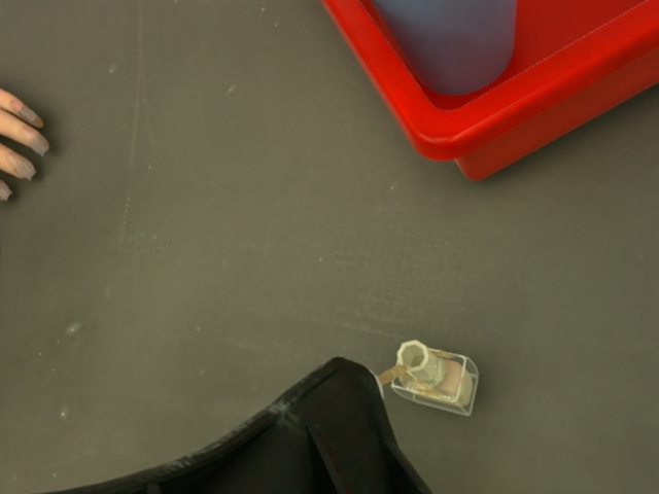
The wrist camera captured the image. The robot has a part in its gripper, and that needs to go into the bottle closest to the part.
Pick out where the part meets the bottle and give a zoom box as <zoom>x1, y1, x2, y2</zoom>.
<zoom>350, 300, 460, 410</zoom>
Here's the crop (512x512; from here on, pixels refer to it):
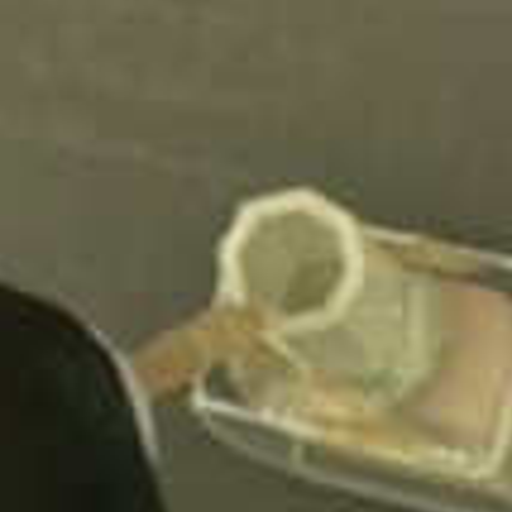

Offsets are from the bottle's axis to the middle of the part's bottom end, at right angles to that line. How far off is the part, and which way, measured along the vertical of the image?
4.3 mm toward the bottom

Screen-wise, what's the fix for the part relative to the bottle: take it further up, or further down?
Take it further up on the screen.

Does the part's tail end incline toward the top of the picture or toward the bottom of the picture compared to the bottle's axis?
Down

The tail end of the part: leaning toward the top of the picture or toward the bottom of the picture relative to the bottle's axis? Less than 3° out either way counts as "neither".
Down

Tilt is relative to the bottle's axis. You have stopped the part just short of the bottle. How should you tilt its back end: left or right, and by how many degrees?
Right, 17°

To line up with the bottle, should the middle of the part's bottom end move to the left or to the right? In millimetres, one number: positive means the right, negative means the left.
2.6

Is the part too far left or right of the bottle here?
left
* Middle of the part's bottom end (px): (253, 315)
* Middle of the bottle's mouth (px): (292, 262)
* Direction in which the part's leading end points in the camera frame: [0.58, -0.09, 0.81]
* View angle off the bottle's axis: 18°
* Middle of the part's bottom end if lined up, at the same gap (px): (284, 254)
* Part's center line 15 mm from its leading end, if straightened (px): (201, 270)
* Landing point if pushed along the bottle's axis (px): (261, 323)
